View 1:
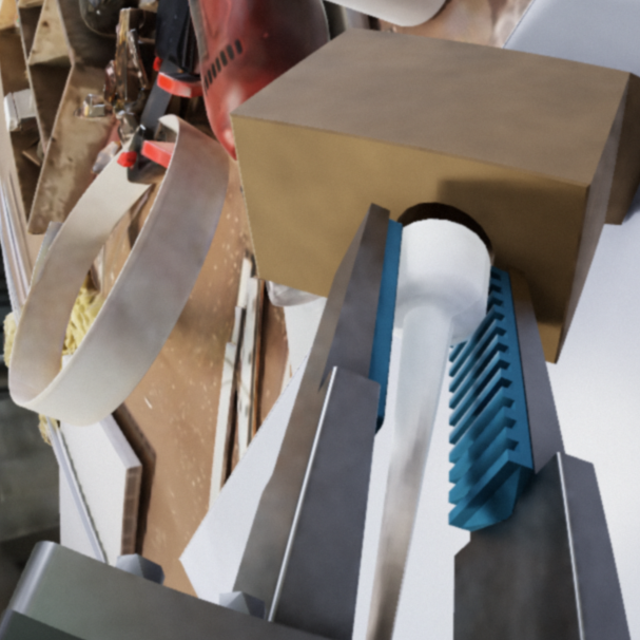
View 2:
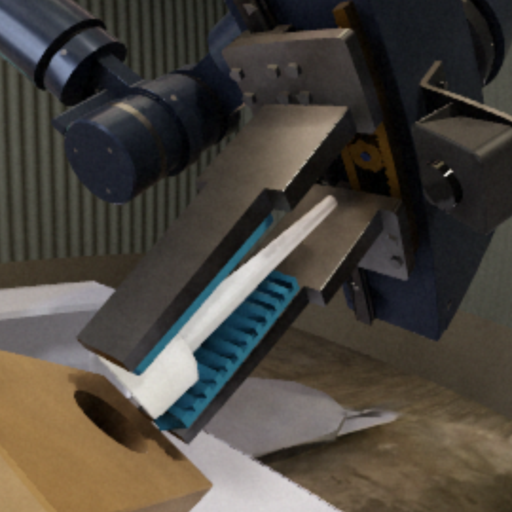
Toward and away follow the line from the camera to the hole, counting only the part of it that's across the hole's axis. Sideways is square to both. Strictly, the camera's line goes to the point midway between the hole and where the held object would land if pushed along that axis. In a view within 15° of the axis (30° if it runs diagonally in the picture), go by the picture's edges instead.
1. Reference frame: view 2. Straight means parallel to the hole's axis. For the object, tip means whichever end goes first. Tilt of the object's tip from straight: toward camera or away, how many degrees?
Toward, 14°
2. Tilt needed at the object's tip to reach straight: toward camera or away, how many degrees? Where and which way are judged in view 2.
Away, 14°
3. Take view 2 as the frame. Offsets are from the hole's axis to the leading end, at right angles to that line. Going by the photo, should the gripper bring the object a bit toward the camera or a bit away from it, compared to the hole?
A bit toward the camera, 2.8 mm.
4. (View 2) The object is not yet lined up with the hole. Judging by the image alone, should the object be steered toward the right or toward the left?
Toward the right
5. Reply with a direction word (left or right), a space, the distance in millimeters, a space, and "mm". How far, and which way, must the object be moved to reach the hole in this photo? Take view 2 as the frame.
right 2.2 mm
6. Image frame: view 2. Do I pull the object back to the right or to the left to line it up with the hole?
right
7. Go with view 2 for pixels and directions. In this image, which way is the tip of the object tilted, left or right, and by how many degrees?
Left, 9 degrees
